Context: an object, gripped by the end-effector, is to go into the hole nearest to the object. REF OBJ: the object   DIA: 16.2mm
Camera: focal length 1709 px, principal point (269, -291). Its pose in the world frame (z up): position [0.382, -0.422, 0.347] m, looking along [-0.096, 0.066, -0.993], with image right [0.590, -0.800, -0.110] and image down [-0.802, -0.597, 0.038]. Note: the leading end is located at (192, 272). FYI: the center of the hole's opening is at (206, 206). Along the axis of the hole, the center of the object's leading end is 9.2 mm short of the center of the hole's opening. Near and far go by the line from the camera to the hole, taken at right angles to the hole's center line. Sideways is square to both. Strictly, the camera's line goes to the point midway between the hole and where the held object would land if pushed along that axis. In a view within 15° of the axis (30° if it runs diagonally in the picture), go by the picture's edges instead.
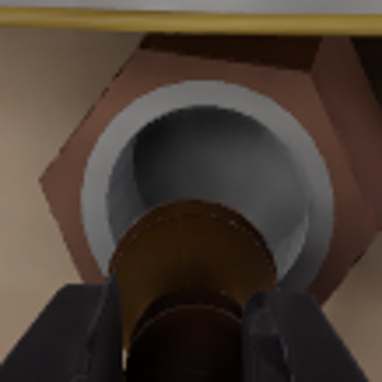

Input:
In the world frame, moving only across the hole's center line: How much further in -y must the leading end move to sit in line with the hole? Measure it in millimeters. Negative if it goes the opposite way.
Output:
-1.9
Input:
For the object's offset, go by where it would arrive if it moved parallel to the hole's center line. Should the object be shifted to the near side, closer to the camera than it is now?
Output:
Yes
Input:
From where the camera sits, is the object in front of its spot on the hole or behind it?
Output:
behind
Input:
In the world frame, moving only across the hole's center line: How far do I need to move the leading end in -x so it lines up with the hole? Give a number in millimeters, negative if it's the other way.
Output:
-2.8
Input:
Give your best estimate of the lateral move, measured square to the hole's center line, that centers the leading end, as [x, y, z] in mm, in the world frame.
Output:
[2.8, 1.9, 0.0]
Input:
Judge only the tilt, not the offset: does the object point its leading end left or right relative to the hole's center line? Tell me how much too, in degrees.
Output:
left, 9°
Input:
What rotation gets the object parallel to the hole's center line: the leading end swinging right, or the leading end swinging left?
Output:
right
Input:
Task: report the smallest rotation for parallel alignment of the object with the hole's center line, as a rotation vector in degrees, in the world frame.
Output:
[-8, -5, 0]
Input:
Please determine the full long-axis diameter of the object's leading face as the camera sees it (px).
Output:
164 px
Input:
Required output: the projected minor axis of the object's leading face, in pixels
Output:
159 px
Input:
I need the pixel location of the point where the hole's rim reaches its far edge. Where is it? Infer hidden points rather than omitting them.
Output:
(167, 298)
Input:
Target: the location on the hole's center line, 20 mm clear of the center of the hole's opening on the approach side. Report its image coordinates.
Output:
(174, 279)
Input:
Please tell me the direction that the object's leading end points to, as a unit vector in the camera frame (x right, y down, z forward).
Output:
[-0.05, -0.04, 1.00]
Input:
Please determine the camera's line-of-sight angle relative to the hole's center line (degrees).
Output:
20°
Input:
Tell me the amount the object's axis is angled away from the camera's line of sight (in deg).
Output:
21°
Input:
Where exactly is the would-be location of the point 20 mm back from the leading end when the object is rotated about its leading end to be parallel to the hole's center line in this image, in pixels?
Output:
(155, 358)
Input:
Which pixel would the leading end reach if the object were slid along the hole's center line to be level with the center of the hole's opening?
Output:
(206, 239)
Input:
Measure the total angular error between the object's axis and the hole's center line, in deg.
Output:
9°
